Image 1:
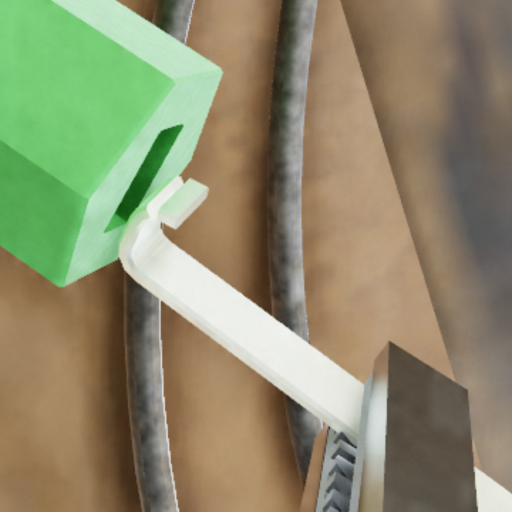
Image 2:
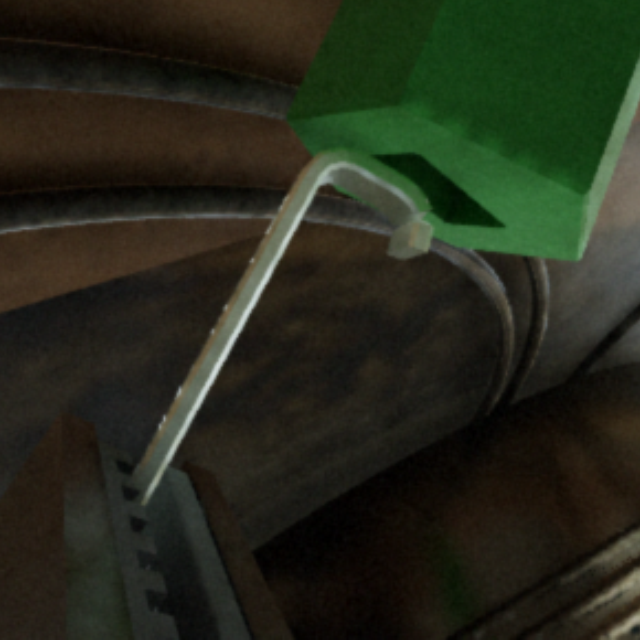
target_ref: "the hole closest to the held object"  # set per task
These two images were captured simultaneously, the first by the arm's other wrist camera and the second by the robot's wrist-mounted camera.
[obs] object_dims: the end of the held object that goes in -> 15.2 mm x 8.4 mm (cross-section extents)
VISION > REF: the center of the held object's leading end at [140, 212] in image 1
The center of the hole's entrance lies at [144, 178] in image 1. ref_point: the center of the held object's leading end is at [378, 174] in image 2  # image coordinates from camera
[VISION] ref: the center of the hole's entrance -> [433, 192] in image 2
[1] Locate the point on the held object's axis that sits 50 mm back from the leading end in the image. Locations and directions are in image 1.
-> [450, 441]

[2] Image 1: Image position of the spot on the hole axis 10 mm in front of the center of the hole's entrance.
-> [206, 220]

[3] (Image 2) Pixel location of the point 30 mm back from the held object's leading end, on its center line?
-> [244, 430]

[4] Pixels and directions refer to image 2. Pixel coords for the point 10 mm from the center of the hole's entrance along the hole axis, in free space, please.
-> [398, 274]

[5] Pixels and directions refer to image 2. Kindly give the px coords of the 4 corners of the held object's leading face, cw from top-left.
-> [338, 135], [440, 194], [413, 209], [322, 156]

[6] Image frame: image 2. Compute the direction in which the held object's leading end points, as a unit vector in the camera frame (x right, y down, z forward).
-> [0.46, -0.87, 0.19]

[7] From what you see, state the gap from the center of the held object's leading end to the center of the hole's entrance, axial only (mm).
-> 0.9 mm

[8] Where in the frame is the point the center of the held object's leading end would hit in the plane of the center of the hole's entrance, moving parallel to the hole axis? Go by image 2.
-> [381, 167]

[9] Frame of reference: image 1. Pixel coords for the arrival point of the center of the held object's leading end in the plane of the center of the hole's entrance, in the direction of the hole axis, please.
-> [134, 208]

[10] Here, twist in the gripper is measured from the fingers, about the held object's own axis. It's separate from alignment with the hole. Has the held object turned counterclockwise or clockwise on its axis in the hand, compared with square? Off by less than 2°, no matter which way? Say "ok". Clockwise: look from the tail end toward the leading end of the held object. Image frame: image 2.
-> counterclockwise

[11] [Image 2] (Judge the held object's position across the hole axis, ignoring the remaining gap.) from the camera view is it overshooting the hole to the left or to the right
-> to the left

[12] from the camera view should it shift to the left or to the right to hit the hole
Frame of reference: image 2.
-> to the right

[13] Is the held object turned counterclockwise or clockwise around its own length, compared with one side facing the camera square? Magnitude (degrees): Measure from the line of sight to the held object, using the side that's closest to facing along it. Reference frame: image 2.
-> clockwise, 8°

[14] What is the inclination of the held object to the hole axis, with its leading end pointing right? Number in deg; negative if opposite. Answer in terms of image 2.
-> 3

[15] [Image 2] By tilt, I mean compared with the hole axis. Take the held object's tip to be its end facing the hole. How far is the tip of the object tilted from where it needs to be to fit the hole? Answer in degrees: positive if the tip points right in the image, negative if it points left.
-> +3°

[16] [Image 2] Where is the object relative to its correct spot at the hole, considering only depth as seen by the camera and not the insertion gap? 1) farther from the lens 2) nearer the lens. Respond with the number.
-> 2

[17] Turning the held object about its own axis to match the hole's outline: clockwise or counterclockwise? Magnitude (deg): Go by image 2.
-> clockwise, 27°

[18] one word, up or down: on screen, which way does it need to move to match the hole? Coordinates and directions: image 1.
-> up

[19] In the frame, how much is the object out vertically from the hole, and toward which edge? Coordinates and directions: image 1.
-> 4.1 mm, toward the bottom edge
